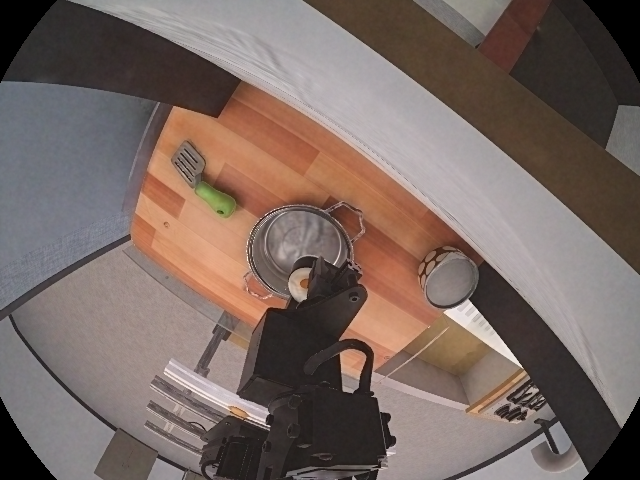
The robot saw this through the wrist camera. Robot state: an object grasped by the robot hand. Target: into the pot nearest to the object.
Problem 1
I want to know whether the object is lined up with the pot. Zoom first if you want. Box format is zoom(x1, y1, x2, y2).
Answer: zoom(200, 140, 480, 420)
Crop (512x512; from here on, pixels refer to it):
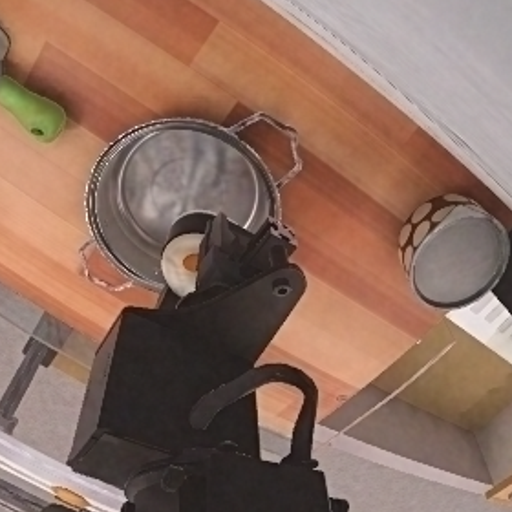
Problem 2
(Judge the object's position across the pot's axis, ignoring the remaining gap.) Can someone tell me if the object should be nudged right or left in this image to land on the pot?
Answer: It should be nudged left.
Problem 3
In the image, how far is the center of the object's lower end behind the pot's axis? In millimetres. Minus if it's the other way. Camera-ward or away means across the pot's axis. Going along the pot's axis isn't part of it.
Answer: 2.2
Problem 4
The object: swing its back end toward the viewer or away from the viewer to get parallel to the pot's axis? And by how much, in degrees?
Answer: Toward, 0.6°
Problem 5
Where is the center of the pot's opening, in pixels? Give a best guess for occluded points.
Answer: (180, 216)
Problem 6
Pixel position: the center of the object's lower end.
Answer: (208, 242)
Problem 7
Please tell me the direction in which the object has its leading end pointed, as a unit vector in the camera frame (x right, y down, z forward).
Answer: [0.07, -0.39, 0.92]
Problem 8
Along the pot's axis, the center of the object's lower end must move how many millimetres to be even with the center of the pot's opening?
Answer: 13.7 mm
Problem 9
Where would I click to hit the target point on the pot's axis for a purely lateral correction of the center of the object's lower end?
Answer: (176, 230)
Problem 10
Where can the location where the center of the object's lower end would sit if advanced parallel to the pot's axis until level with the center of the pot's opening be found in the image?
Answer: (211, 228)
